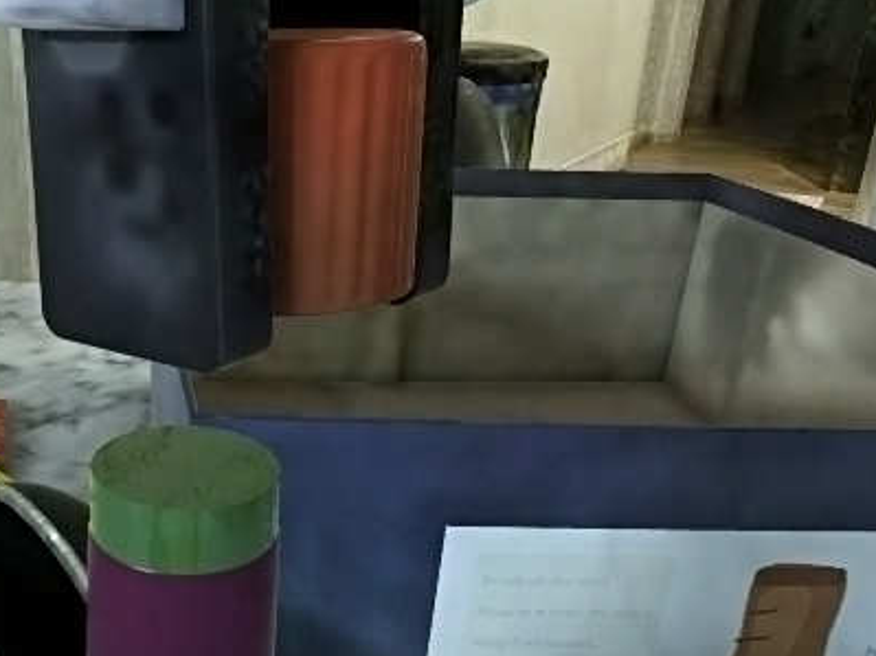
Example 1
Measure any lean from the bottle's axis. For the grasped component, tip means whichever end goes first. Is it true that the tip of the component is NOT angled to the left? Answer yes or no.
yes
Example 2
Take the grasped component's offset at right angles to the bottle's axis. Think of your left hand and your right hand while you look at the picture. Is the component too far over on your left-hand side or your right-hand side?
It's too far over on the right-hand side.
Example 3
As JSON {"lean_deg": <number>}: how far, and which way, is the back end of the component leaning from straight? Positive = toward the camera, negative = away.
{"lean_deg": -2.9}
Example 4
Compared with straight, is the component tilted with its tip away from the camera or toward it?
It's tilted with its tip toward the camera.
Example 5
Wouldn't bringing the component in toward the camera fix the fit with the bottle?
No
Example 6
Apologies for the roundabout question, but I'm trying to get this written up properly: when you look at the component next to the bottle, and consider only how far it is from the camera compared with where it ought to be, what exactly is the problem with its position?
It's too close to the camera
